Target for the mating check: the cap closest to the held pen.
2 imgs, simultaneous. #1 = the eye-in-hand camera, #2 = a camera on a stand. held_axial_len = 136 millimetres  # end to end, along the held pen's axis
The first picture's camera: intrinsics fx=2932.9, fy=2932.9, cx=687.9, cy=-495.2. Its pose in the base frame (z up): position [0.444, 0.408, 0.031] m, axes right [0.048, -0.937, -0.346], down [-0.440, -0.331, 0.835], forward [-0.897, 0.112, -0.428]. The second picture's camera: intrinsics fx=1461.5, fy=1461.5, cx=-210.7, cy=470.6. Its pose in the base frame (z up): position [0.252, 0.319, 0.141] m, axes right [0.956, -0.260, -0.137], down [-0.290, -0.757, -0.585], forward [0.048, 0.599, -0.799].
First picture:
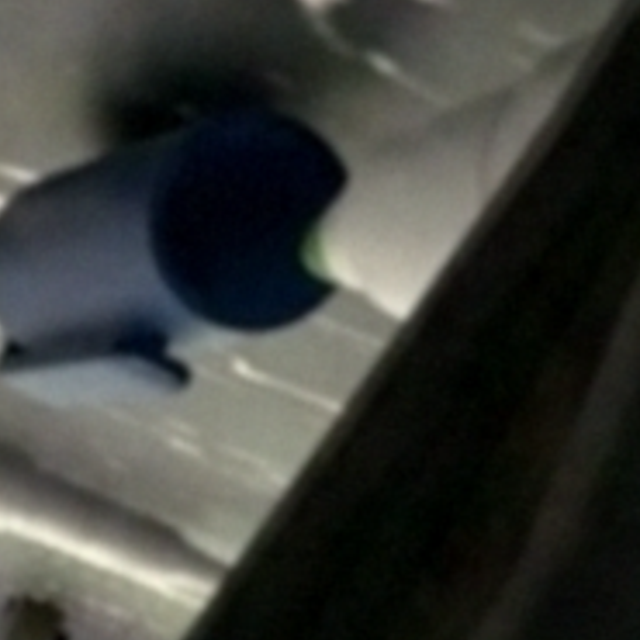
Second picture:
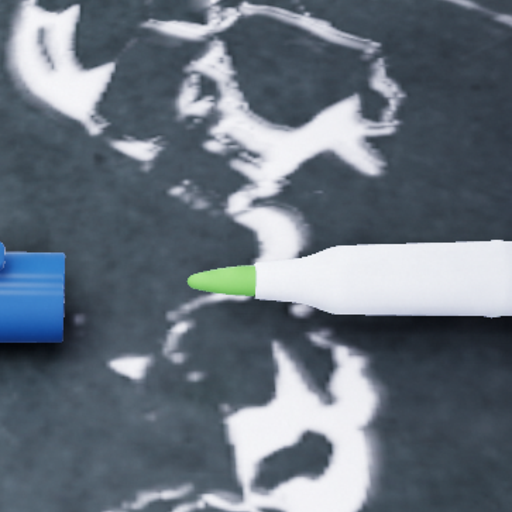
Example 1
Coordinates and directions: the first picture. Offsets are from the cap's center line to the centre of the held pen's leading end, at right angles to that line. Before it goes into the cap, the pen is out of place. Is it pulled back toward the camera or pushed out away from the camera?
Pulled back

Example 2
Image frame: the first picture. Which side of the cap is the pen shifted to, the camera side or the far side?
The camera side, 1.7 mm.

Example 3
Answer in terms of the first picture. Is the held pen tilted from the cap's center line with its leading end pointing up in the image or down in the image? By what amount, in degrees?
0 deg
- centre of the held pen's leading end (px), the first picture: (316, 251)
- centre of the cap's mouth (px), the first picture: (256, 221)
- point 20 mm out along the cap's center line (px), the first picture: (383, 187)
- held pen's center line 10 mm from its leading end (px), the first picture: (384, 235)
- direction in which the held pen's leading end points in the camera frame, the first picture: [-0.39, 0.29, 0.87]
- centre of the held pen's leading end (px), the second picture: (187, 281)
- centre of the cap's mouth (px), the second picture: (63, 297)
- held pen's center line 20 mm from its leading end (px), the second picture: (365, 279)
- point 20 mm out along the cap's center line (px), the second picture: (234, 298)
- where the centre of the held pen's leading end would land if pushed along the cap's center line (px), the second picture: (64, 281)
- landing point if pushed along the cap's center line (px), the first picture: (230, 270)

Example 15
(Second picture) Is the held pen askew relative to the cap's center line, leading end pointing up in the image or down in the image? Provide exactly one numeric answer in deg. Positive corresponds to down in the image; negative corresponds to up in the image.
1

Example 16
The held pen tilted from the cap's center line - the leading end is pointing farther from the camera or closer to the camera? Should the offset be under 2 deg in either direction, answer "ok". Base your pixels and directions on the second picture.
ok
